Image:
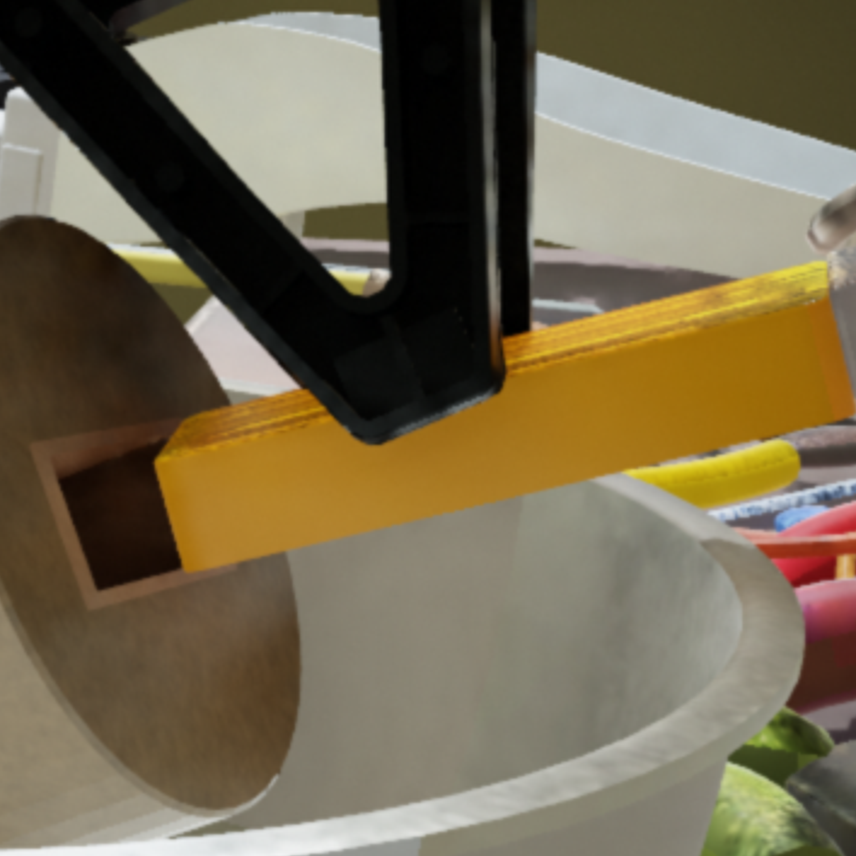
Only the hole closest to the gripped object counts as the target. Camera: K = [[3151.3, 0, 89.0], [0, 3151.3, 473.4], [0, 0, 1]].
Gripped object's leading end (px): [178, 493]
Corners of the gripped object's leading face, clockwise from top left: [185, 416], [214, 520], [170, 575], [139, 463]
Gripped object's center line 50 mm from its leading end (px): [697, 371]
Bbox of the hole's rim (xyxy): [48, 432, 220, 591]
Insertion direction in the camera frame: [-0.82, 0.33, 0.46]
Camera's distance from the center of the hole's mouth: 29.9 cm
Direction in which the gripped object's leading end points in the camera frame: [-0.94, 0.22, 0.26]
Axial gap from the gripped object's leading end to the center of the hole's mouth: 3.0 mm
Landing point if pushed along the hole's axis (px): [152, 503]
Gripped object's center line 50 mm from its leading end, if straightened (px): [653, 304]
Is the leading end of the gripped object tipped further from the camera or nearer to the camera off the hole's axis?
Nearer
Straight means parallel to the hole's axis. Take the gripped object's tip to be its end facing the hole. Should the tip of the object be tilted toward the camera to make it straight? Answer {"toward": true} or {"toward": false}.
{"toward": false}
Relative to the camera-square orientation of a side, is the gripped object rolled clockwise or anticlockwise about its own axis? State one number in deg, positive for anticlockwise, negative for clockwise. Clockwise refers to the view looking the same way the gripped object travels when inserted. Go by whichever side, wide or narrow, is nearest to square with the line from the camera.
10
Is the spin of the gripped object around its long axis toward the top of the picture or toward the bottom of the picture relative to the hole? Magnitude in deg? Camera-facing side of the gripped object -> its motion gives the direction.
Down, 11°
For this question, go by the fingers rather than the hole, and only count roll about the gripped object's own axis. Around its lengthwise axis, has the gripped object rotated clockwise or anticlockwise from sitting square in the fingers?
Anticlockwise
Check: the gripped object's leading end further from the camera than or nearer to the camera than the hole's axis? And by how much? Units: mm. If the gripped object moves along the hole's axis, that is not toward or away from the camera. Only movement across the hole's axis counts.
Further, 3.4 mm
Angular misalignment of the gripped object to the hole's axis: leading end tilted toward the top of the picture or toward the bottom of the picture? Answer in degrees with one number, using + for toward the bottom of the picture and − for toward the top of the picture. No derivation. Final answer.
-8
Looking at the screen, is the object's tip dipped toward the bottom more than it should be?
No
